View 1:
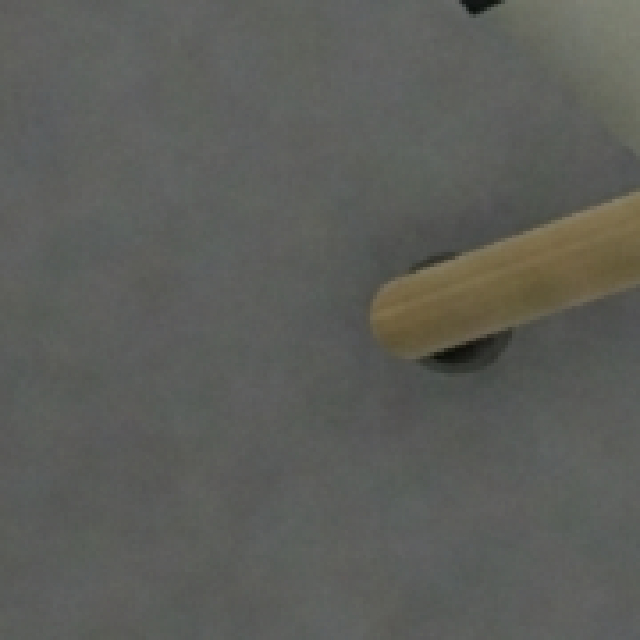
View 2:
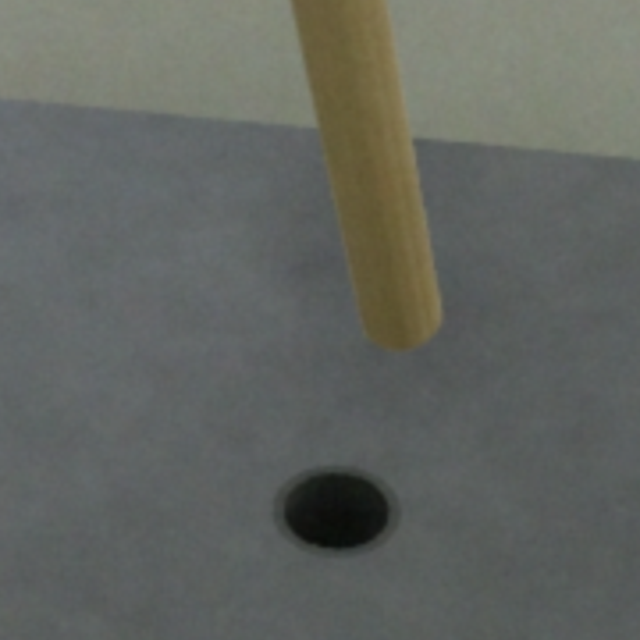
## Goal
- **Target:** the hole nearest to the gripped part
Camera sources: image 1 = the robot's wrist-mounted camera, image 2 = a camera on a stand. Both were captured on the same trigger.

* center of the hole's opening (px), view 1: [453, 313]
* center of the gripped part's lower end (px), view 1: [401, 320]
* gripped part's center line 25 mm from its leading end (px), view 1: [634, 239]
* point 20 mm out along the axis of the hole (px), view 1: [573, 239]
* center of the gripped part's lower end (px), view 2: [402, 326]
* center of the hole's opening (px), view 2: [336, 510]
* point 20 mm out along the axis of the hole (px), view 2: [344, 264]
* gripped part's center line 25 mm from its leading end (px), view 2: [341, 14]
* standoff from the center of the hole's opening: 10 mm
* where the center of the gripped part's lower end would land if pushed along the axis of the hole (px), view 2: [396, 440]
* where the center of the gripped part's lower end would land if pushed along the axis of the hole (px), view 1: [346, 355]
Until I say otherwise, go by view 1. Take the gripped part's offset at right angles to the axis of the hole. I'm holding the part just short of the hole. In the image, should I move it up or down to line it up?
up
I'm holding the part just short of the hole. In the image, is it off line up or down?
down
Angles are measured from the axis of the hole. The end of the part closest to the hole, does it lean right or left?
It leans left.
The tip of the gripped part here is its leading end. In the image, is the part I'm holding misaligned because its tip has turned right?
No
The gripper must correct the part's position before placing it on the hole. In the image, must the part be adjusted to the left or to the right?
To the right
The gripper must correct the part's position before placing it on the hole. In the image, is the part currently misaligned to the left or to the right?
To the left
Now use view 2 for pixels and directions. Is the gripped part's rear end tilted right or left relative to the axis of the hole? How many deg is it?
left, 10°
